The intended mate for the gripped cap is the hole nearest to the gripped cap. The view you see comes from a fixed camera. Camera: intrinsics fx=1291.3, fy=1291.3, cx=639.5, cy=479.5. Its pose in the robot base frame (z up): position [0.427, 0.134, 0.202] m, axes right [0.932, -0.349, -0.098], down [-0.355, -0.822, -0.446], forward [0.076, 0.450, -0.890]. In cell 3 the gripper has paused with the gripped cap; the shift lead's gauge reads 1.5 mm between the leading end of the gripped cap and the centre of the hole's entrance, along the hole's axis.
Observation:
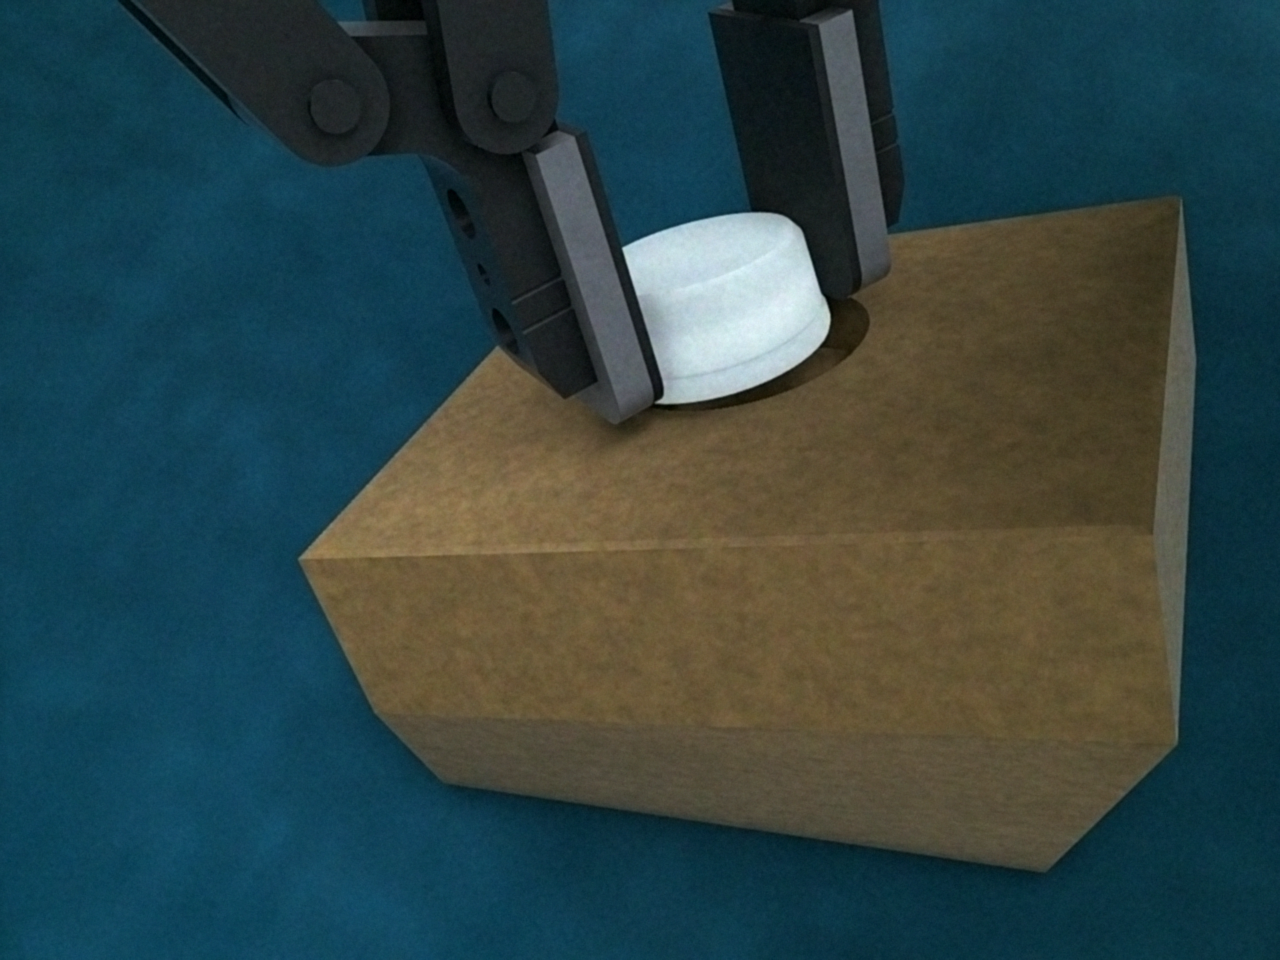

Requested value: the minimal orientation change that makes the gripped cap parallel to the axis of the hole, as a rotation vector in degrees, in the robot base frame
[0, 1, -1]
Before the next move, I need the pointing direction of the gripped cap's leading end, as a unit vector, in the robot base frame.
[0.02, -0.58, -0.82]
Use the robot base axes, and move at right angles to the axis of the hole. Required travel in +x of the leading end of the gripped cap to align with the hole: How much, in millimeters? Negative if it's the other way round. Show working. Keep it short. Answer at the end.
Move right ≈ 3.0 mm, along [0.98, -0.16, 0.11]
Move away from the camera ≈ 3.1 mm, along [0.19, 0.80, -0.56]
x: 3.0 × 0.98 + 3.1 × 0.19 = 3.5 mm
So: 3.5
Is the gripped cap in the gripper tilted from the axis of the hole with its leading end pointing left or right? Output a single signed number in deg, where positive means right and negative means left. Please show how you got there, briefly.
Leading end at (722, 351)
10 mm back along its center line: (702, 286)
If it were straight, that would be at (703, 286)
The difference has a component of 1.6 px left
At about 7.44 px/mm, that's 1.6 / 7.44 = 0.2 mm
Its tail end leans asin(0.2 / 10) = 1° that way, so its leading end points right
So: 1
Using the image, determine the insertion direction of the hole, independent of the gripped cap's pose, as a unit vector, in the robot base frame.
[0.00, -0.57, -0.82]
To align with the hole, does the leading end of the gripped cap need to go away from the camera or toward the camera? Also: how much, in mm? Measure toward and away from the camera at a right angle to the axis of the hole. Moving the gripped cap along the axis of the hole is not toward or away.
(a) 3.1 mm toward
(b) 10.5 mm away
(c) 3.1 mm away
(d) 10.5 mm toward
c
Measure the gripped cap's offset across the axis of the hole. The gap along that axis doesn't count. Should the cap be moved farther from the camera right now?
Yes
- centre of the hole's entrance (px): (743, 346)
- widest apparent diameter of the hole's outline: 255 px
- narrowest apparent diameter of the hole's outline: 103 px
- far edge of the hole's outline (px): (730, 301)
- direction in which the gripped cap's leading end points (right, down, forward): [0.30, 0.83, 0.47]
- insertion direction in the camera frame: [0.28, 0.84, 0.47]
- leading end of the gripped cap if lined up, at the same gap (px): (740, 337)
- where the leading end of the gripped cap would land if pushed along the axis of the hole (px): (725, 361)
